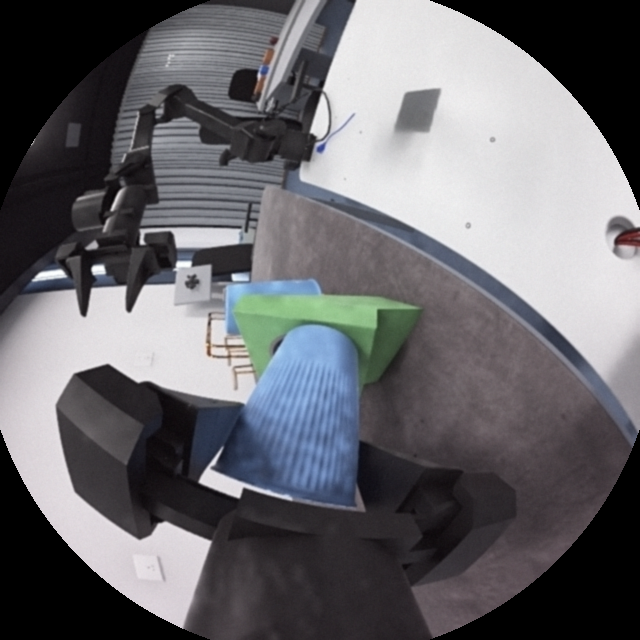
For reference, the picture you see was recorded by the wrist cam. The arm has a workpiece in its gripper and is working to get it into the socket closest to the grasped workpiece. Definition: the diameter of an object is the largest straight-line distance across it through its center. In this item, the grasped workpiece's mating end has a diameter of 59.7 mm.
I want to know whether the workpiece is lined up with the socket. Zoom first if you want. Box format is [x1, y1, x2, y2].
[110, 230, 430, 550]
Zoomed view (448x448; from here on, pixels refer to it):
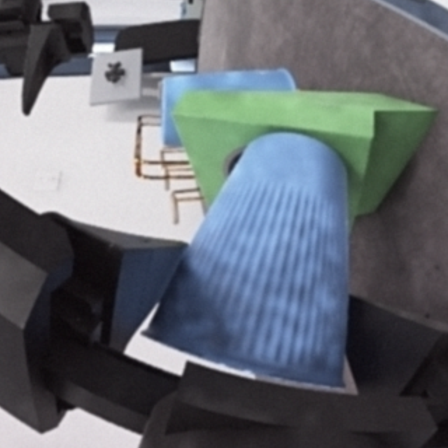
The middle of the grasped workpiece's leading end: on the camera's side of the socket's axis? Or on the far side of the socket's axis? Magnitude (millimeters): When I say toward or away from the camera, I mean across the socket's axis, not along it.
22.4 mm to the camera's side
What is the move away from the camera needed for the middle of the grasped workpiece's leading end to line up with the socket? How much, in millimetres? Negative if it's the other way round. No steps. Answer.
22.4
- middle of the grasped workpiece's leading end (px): (294, 168)
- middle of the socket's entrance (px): (277, 183)
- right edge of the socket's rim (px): (328, 197)
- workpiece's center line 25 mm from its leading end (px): (284, 206)
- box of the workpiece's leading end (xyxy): [244, 130, 346, 197]
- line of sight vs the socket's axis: 56 degrees
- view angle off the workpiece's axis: 53 degrees
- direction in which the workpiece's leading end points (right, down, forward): [0.20, -0.69, 0.70]
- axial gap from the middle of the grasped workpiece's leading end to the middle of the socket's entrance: 2.2 mm
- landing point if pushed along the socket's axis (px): (295, 165)
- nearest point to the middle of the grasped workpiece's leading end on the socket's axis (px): (277, 186)
